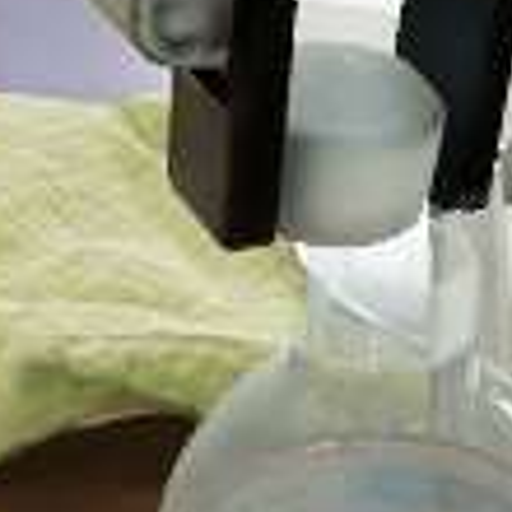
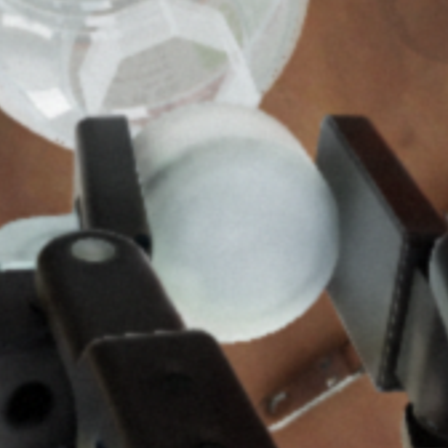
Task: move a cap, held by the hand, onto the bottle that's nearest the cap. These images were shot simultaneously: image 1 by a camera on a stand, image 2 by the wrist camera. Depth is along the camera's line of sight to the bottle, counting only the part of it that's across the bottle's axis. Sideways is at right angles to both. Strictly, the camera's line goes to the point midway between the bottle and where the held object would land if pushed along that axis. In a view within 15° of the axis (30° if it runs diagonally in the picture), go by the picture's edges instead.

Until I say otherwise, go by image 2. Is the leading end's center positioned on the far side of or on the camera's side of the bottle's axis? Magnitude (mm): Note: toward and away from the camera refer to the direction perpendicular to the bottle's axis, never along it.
13.1 mm to the far side
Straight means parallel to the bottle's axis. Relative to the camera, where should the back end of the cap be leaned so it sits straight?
Away from the camera
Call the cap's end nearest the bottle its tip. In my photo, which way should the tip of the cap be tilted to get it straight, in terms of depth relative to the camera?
Toward the camera
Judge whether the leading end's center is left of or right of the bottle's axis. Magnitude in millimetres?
0.0 mm
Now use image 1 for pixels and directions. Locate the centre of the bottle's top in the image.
(394, 252)
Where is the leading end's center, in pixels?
(323, 184)
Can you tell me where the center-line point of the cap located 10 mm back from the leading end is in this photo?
(334, 127)
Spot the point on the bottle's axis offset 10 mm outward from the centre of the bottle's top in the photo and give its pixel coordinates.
(398, 190)
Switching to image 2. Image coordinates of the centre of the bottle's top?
(174, 106)
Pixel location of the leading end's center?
(209, 200)
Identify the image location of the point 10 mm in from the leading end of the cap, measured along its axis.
(222, 226)
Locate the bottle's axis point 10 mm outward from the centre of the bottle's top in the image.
(186, 139)
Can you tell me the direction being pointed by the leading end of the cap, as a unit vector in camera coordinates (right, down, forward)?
[-0.01, -0.33, 0.95]
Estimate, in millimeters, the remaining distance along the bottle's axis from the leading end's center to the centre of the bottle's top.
6.1 mm
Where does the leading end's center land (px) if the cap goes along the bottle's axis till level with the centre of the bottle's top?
(201, 179)
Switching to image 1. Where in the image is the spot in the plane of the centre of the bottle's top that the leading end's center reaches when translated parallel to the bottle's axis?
(322, 221)
